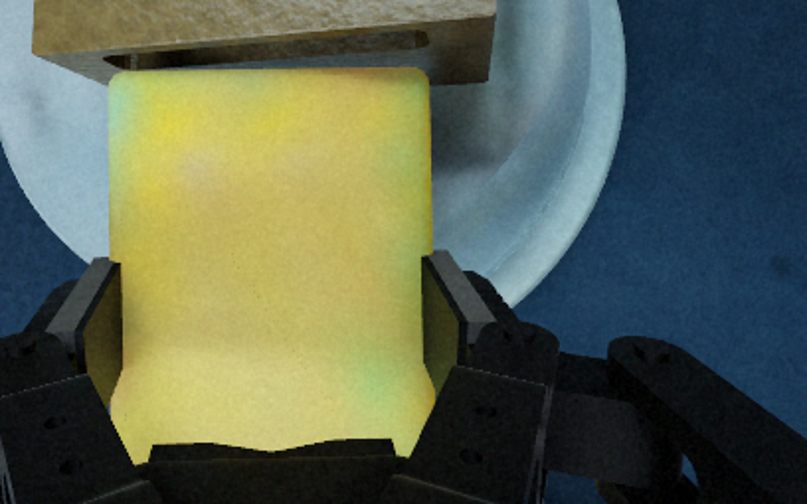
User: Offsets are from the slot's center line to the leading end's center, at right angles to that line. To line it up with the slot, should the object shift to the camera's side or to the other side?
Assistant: the camera's side

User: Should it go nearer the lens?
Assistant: Yes

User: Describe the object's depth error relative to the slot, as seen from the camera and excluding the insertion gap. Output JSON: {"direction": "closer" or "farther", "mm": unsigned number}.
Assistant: {"direction": "farther", "mm": 3}

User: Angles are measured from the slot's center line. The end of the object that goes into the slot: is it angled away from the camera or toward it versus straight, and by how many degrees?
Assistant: Toward the camera, 8°

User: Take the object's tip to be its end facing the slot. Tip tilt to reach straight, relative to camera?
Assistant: 8° away from the camera.

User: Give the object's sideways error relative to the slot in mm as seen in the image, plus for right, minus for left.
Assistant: +2 mm

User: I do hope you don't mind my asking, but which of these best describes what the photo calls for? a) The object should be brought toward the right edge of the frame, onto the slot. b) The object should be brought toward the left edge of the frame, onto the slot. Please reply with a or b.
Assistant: b
